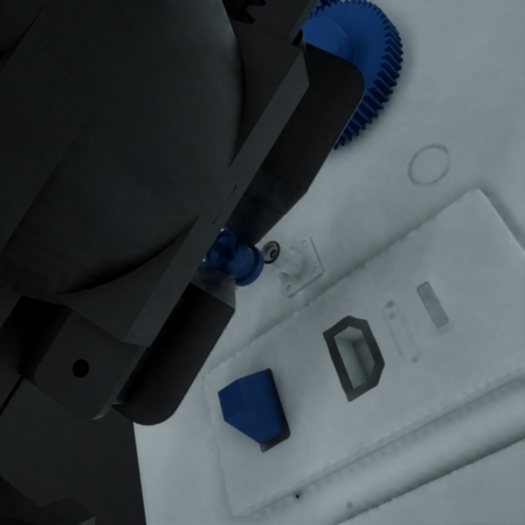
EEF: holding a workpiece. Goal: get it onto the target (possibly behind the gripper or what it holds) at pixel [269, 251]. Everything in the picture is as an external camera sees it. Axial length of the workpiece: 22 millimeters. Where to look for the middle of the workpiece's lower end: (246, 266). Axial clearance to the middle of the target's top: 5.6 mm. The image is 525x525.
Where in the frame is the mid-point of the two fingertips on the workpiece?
(230, 260)
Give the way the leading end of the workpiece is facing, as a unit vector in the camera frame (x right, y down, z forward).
[0.51, 0.38, 0.77]
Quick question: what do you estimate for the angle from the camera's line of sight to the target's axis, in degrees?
46
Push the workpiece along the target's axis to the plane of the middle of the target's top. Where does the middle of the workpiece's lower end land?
(257, 271)
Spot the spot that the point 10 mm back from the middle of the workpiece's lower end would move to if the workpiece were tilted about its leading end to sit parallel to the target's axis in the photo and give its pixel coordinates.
(225, 257)
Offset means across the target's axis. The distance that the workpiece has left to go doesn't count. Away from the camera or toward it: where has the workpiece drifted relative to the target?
Away from it
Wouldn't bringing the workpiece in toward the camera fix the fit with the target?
Yes
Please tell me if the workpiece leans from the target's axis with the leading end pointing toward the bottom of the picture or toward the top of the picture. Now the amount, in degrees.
7 deg down
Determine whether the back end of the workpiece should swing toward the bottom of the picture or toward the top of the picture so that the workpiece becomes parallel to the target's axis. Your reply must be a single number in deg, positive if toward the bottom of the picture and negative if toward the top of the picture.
7
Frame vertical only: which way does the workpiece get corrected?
Toward the top
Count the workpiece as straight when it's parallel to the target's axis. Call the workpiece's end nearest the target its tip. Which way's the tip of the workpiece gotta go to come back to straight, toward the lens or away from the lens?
Toward
